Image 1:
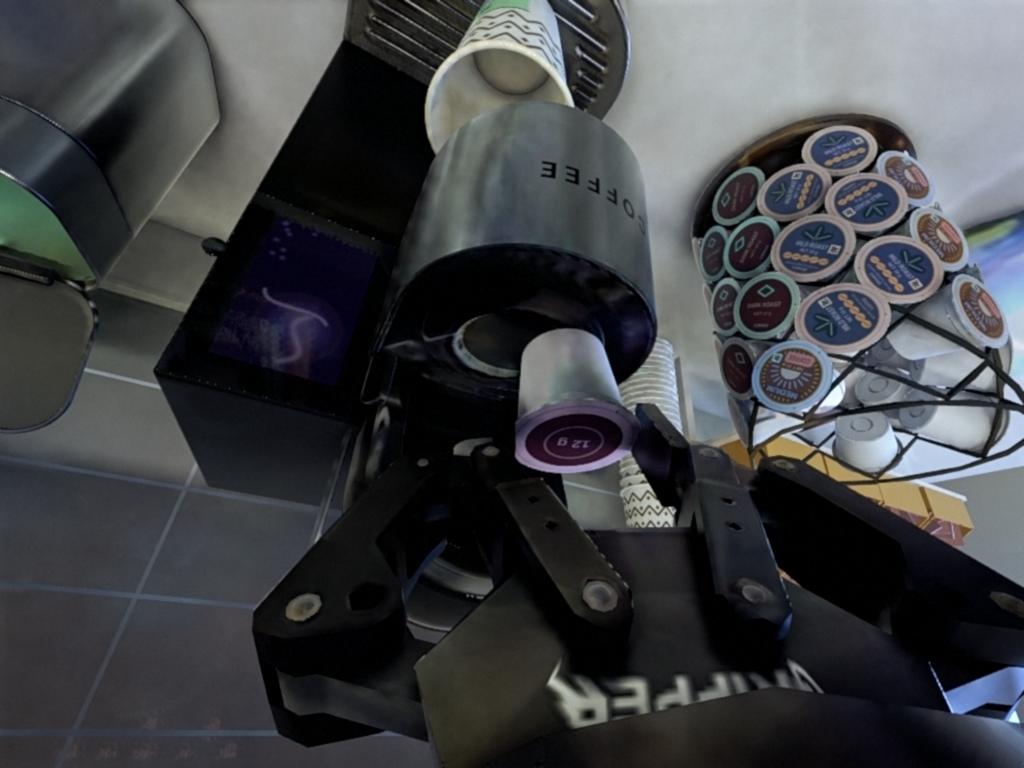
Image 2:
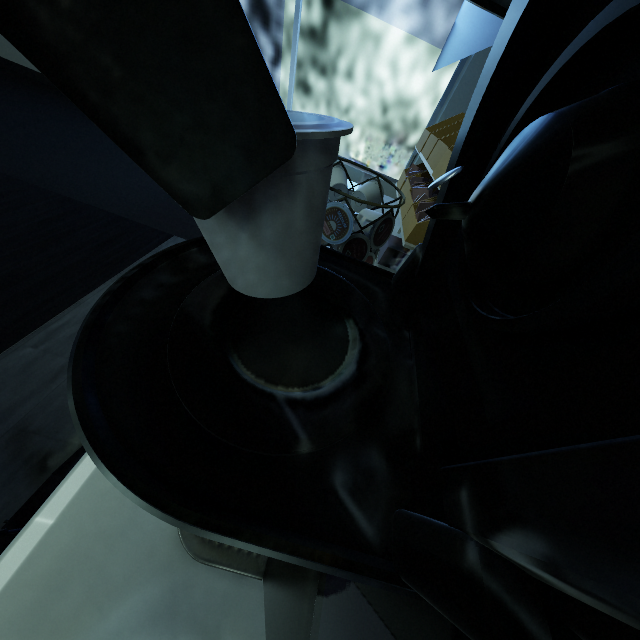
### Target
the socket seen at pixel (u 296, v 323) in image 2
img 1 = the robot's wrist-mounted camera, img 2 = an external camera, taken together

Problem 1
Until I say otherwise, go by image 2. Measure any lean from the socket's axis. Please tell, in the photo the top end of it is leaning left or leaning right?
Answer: left

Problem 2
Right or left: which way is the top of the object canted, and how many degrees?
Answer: Left, 12 degrees

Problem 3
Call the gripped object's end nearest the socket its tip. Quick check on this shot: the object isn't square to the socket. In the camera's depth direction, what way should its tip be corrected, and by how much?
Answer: Away from the camera, 3°

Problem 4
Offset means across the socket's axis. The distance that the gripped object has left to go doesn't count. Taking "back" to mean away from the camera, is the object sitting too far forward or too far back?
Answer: too far back

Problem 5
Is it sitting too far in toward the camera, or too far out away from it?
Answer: Too far out away from it

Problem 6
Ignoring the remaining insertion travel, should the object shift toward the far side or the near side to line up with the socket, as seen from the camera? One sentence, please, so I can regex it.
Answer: It should shift toward the near side.

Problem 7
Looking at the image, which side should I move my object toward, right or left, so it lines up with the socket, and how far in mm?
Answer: Right, 13 mm
